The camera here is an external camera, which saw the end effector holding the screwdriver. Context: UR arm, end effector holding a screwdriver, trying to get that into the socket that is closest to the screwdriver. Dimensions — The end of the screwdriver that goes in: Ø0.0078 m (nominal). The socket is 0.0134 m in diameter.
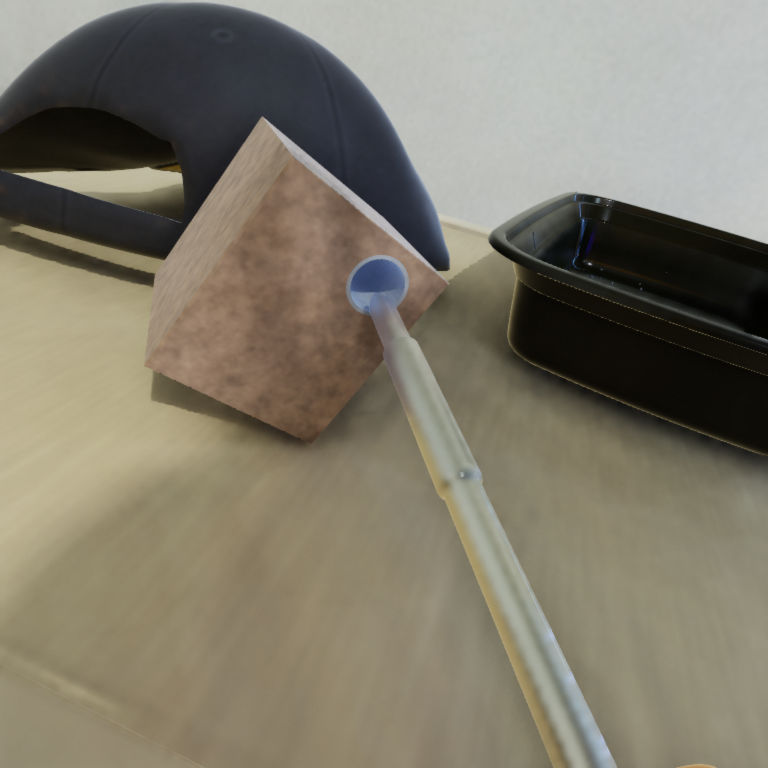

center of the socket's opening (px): (378, 286)
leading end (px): (375, 294)
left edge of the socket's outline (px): (350, 289)
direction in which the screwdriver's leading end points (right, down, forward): [-0.25, -0.66, 0.71]
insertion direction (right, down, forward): [-0.29, -0.53, 0.79]
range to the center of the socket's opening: 13.0 cm
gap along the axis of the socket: 0.7 mm
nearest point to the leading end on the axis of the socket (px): (378, 287)
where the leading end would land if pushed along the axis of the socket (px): (374, 293)
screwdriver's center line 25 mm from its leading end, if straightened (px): (410, 344)
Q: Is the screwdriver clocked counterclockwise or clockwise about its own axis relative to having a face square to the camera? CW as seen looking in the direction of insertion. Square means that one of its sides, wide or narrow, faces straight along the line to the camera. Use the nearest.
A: counterclockwise
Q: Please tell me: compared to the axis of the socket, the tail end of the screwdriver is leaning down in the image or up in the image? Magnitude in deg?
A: 9° down
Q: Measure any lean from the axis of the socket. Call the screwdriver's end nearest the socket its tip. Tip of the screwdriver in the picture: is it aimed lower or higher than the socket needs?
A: higher
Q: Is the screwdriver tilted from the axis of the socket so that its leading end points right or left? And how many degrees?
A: 2° right
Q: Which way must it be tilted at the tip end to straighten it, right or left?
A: left
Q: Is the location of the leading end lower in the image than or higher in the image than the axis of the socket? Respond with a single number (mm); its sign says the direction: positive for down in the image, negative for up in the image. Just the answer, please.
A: 1.6
